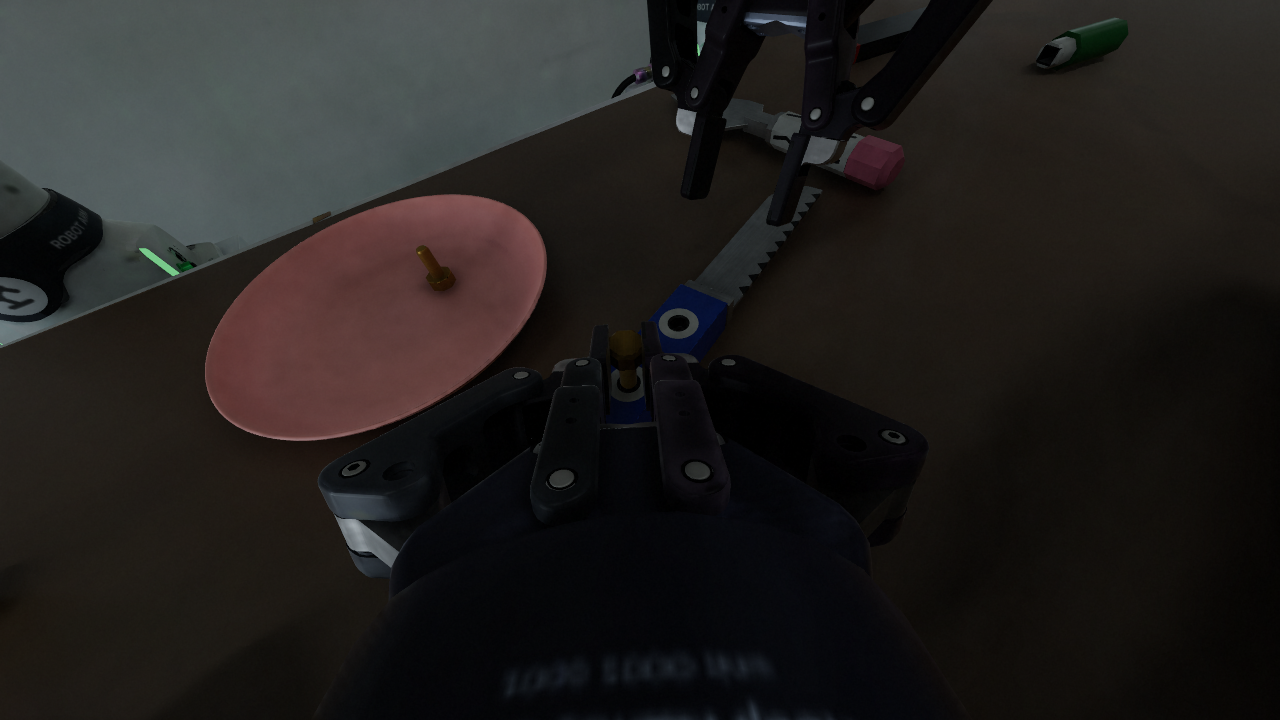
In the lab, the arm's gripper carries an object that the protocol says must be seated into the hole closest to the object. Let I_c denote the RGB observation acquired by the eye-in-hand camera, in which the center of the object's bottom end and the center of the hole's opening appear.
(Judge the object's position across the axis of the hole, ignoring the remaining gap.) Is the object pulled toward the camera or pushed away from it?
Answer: pulled
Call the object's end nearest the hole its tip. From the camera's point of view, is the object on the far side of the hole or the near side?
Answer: The near side
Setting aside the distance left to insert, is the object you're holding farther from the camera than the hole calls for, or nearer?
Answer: Nearer
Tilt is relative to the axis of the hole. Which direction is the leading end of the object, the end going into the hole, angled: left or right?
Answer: left
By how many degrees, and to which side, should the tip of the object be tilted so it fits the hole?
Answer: 5° to the right
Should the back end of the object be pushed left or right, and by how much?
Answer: Left, 5°
